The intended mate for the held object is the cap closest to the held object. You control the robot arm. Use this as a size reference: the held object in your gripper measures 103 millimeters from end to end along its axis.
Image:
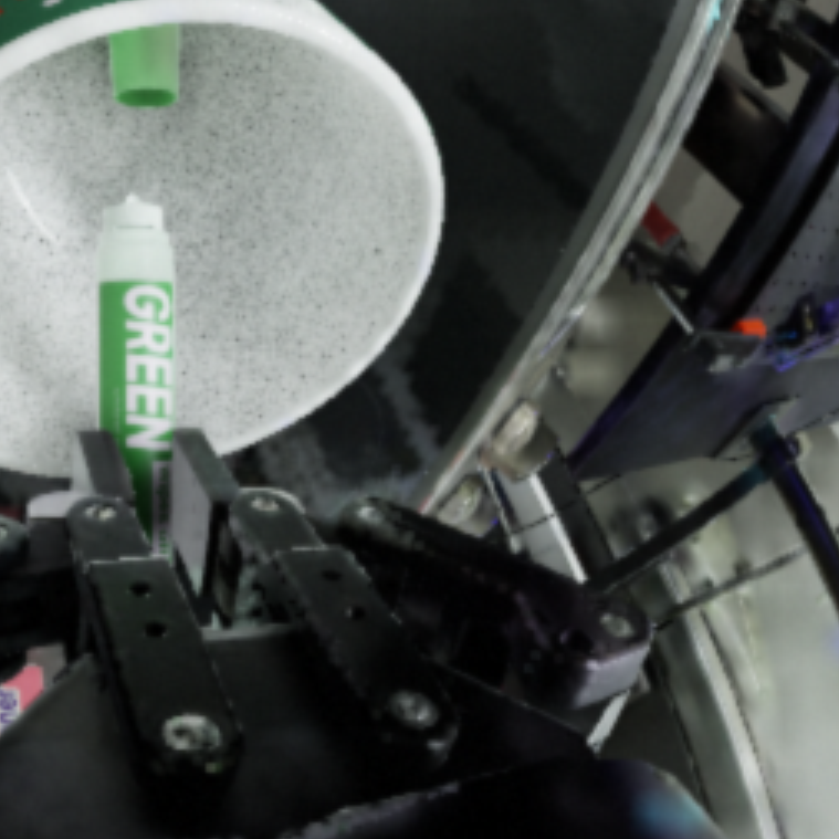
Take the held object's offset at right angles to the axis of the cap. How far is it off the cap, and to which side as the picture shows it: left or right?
3.6 mm to the left

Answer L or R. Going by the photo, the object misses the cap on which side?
L

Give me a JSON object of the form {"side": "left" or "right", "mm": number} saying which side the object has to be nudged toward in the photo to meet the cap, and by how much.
{"side": "right", "mm": 3.6}
